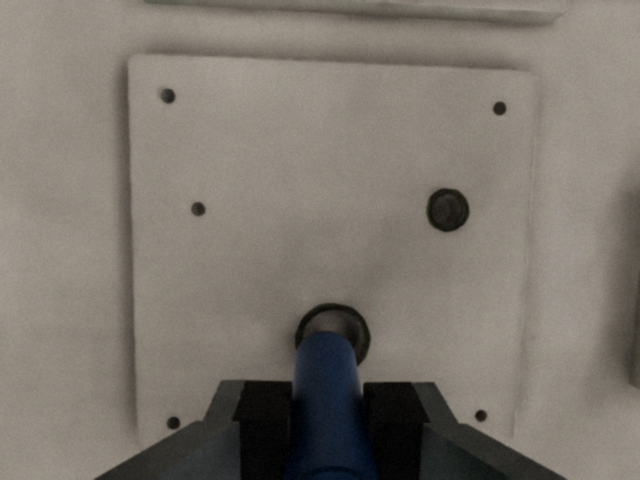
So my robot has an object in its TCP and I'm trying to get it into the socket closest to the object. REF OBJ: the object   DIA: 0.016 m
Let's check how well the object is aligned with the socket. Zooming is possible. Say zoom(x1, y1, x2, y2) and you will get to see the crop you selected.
zoom(180, 210, 450, 480)
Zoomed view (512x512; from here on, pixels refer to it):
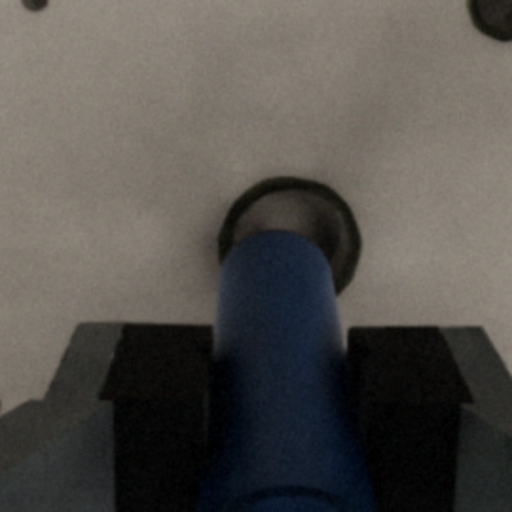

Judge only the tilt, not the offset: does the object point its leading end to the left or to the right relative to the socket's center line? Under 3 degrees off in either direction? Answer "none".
right

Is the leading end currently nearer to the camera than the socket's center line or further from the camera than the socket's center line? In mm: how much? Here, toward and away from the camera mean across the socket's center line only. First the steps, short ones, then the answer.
Leading end at (275, 279), socket at (290, 248)
Gap along the axis ≈ 6.9 mm
Pushed straight in, it lands at (270, 262)
Its miss has a component of 8.0 px further from the camera
Scale that way ≈ 6.4 px/mm
Offset = 8.0 / 6.4 = 1.2 mm
So: further, 1.2 mm

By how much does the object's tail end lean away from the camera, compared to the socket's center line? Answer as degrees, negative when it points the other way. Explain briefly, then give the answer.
If it were straight, the object would be seen about 22° from end-on
It's seen about 28° from end-on
Its tail end leans 28 - 22 = 6° further from the camera, so its leading end points nearer to the camera
So: 6

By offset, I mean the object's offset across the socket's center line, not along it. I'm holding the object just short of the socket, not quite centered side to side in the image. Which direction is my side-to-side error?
Leftward.
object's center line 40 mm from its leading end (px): (285, 491)
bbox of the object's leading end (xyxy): [218, 227, 331, 329]
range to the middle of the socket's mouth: 12.3 cm
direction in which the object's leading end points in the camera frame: [-0.01, -0.22, 0.98]
